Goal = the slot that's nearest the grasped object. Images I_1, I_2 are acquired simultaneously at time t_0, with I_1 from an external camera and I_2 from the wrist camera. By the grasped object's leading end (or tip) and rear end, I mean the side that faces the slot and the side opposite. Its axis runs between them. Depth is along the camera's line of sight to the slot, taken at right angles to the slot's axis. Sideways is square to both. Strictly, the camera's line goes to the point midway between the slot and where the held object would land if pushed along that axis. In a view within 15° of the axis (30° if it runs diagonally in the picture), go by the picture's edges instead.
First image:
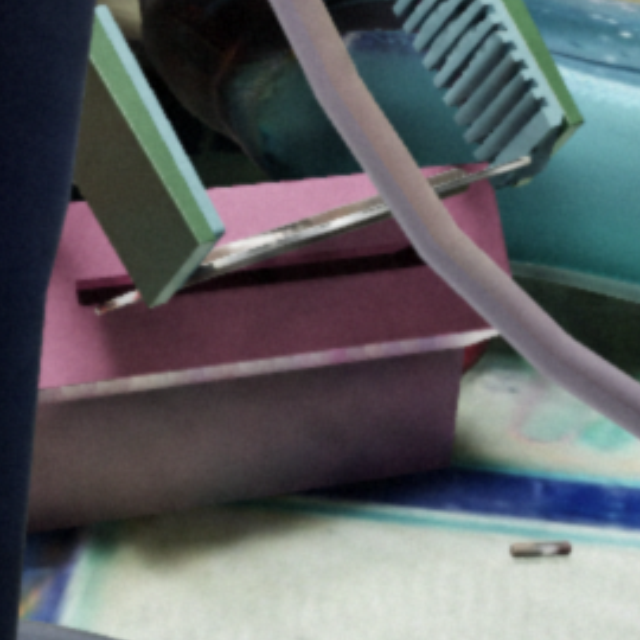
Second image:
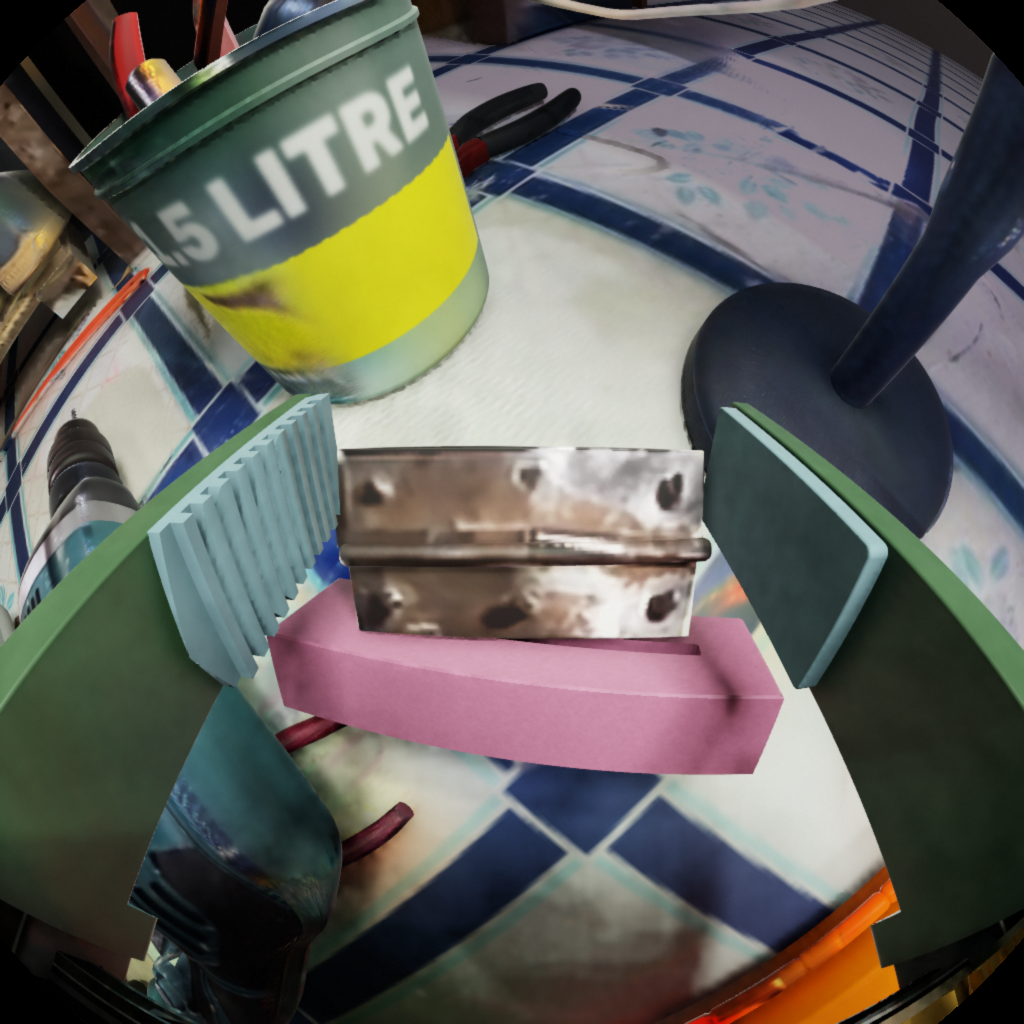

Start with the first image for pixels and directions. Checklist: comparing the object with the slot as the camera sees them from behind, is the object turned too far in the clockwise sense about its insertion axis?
No

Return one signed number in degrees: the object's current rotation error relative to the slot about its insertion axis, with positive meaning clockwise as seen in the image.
-10

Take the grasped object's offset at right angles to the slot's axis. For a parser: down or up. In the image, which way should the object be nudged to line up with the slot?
down

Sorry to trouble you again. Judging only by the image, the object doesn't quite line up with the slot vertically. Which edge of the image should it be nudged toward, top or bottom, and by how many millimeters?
Bottom, 2.6 mm

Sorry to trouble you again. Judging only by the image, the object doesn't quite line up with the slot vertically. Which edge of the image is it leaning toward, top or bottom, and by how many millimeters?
Top, 2.6 mm
